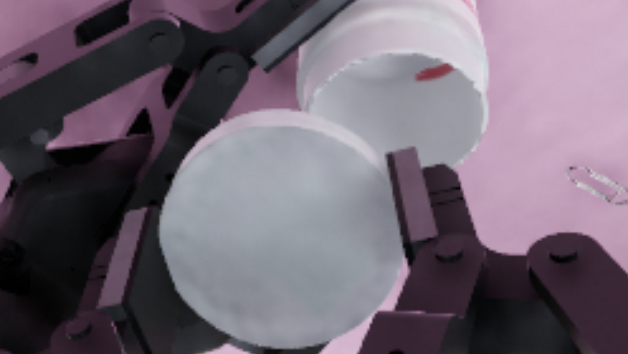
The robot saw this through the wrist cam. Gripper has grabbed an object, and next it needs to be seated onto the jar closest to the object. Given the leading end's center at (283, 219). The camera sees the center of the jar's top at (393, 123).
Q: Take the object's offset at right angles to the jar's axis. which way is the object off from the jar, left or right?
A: left

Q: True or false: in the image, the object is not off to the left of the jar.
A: False

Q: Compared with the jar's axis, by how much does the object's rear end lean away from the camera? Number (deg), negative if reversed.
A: -24.3

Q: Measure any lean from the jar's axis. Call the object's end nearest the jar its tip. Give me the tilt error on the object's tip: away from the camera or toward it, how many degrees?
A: Away from the camera, 24.3°

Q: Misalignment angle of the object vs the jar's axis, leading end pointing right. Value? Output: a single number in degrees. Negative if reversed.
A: 0.8

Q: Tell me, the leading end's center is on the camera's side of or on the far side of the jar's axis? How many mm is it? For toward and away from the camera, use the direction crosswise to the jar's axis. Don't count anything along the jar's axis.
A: Far side, 5.5 mm

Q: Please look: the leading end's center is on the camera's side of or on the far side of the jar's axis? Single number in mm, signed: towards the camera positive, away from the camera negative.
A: -5.5
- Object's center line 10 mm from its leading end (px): (280, 237)
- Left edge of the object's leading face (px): (168, 219)
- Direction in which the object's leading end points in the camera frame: [0.09, -0.35, 0.93]
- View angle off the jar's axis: 42.0°
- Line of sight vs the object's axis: 24.1°
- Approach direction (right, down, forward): [0.05, -0.70, 0.71]

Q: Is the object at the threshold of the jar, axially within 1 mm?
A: No
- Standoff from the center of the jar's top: 26.6 mm
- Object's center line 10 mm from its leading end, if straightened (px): (281, 251)
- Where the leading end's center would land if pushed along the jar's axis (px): (287, 141)
